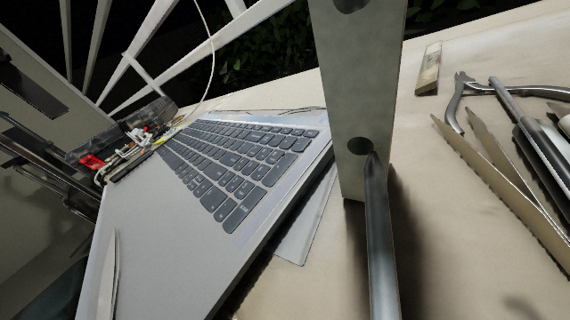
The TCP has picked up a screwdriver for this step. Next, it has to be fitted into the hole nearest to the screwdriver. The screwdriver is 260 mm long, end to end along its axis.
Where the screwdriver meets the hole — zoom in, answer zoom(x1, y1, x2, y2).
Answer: zoom(330, 100, 450, 220)
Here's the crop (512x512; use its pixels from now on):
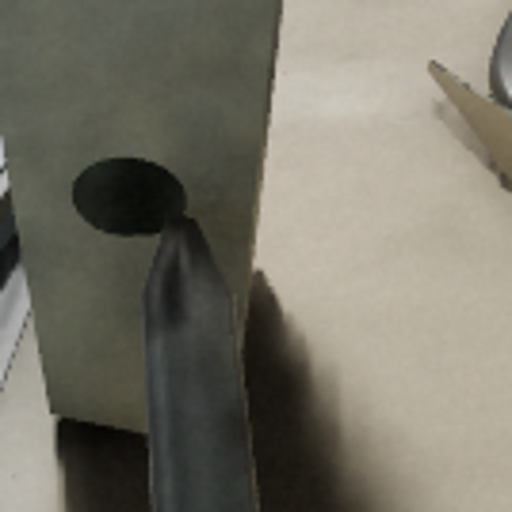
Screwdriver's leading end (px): (179, 215)
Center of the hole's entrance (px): (127, 199)
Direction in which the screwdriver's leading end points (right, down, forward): [0.15, -0.89, 0.44]
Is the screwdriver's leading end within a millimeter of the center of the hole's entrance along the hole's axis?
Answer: Yes
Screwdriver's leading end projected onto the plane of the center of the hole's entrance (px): (181, 209)
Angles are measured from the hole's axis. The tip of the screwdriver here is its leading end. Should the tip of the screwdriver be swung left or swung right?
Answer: It should be swung right.
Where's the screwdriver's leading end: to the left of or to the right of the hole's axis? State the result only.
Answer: Right
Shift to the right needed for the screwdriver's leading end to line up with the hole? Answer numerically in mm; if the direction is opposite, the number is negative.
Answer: -5.0
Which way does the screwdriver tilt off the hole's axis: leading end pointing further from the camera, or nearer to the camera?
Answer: Nearer
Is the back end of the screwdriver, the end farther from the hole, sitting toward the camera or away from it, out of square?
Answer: Away from it
